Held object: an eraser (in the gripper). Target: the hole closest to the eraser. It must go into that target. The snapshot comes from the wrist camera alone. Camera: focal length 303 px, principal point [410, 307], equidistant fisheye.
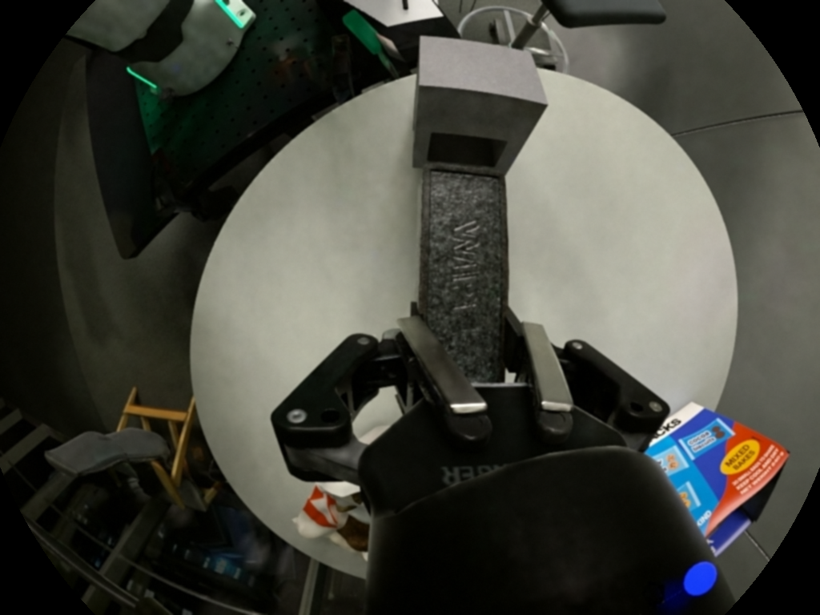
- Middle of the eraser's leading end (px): [459, 177]
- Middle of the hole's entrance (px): [465, 150]
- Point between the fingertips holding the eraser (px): [457, 318]
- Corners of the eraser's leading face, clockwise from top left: [425, 161], [503, 170], [487, 191], [420, 184]
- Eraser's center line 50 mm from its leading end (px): [460, 255]
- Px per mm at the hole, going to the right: 1.5
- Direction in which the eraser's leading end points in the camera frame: [0.03, -1.00, 0.04]
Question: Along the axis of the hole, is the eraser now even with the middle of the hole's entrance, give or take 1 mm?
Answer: No
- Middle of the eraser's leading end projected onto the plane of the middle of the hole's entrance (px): [457, 143]
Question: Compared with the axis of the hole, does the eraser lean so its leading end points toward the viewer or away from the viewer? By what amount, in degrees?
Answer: Toward, 5 degrees
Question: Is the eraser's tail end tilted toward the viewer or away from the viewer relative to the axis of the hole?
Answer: Away
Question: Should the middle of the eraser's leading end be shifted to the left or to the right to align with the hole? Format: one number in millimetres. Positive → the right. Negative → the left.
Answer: 4.9
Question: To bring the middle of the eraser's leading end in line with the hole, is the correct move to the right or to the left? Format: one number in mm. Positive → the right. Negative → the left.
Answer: 4.9
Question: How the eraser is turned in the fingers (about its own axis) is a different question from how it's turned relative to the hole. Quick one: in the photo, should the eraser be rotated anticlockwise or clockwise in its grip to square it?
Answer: It should be rotated anticlockwise in its grip.
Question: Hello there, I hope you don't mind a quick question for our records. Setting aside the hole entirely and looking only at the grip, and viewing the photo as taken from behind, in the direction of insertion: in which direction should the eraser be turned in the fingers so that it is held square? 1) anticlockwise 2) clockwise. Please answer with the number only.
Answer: 1
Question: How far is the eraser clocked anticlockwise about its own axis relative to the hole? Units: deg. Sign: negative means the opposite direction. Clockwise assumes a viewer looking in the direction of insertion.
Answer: -1
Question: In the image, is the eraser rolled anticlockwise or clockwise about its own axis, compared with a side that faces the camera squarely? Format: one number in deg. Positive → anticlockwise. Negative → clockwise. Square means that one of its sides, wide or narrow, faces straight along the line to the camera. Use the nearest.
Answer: -13
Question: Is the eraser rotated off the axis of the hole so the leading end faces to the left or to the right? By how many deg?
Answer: Right, 1 degree
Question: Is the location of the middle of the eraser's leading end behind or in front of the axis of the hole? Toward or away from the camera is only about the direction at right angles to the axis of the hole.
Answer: In front
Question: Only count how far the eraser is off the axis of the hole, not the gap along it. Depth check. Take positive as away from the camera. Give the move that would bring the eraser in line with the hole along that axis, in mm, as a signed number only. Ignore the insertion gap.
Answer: +8.5
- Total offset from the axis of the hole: 9.8 mm
